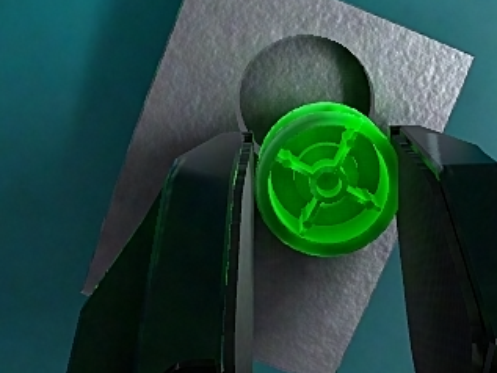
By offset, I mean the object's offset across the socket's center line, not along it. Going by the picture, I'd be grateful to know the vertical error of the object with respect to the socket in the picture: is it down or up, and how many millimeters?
Down, 9.3 mm

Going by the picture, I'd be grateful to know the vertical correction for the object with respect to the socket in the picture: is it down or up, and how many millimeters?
Up, 9.3 mm

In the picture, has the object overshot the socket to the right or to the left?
It has overshot to the right.

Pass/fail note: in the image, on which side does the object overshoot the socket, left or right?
Right

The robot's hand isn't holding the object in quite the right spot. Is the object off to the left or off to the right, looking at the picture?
It's off to the right.
